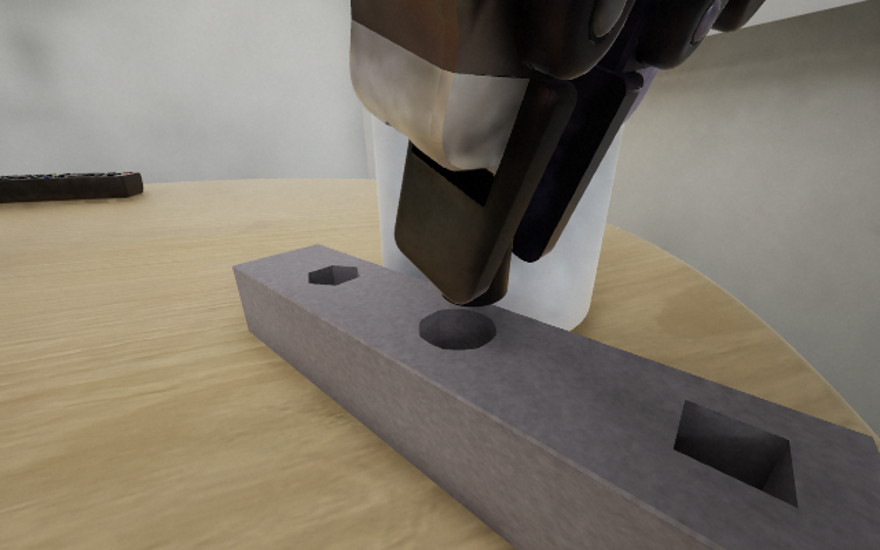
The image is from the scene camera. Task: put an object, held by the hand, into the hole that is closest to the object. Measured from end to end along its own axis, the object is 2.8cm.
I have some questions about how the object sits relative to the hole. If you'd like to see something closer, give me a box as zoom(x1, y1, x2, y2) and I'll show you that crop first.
zoom(380, 230, 570, 420)
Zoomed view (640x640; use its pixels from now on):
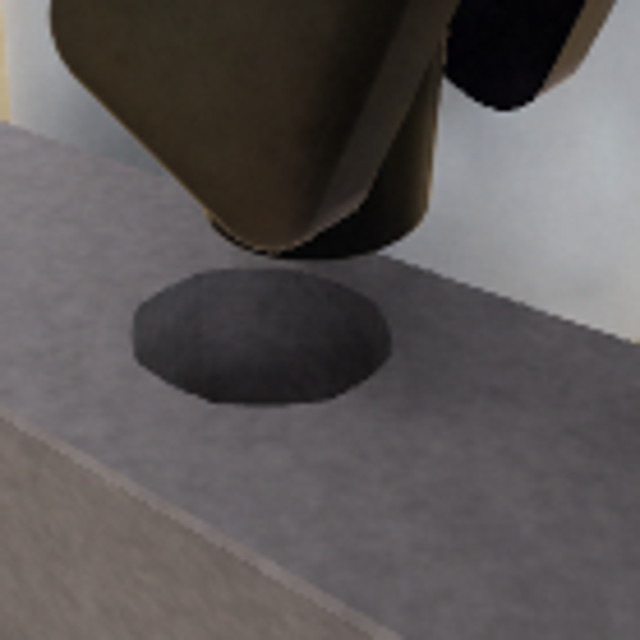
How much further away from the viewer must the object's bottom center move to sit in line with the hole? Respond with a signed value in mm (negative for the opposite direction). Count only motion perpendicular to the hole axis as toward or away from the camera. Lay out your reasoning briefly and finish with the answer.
Bottom at (315, 201), hole at (260, 329)
Gap along the axis ≈ 8.8 mm
Pushed straight in, it lands at (310, 312)
Its miss has a component of 18.8 px away from the viewer
Scale that way ≈ 7.36 px/mm
Offset = 18.8 / 7.36 = 2.6 mm
So: -2.6
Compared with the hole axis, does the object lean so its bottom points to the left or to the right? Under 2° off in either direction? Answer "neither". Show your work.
Bottom at (315, 201)
10 mm back along its center line: (310, 67)
If it were straight, that would be at (320, 61)
The difference has a component of 10.2 px to the left
At about 15.4 px/mm, that's 10.2 / 15.4 = 0.7 mm
Its top leans asin(0.7 / 10) = 4° that way, so its bottom points to the right
So: Right
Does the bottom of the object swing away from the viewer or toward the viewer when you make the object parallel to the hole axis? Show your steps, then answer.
If it were straight, the object would be seen about 65° from end-on
It's seen about 59° from end-on
Its top leans 65 - 59 = 6° toward the viewer, so its bottom points away from the viewer
So: Toward
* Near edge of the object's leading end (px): (316, 265)
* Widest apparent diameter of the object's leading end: 229 px
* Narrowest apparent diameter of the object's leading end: 118 px
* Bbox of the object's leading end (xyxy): [202, 147, 431, 265]
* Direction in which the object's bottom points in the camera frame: [0.08, 0.88, 0.47]
